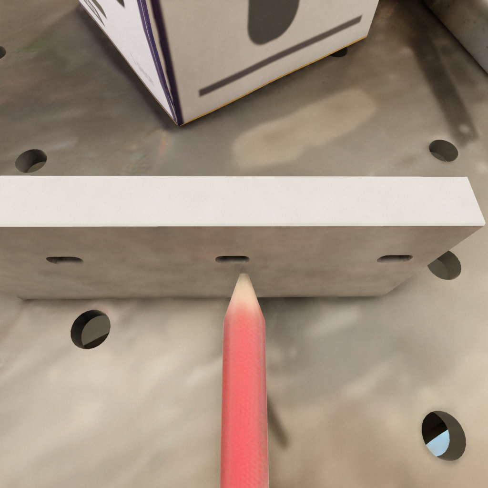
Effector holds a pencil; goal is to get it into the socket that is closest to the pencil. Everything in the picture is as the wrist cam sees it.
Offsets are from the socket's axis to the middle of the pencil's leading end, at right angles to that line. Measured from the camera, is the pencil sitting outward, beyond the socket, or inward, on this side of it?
Outward

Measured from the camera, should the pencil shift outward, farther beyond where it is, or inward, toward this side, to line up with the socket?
Inward

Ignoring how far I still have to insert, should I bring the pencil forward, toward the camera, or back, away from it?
I should bring it forward.

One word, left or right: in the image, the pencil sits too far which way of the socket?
right

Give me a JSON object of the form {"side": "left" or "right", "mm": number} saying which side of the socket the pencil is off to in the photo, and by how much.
{"side": "right", "mm": 4}

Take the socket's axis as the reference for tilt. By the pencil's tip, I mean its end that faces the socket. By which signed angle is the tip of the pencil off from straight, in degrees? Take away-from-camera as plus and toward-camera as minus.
-6.7°

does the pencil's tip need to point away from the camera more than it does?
yes
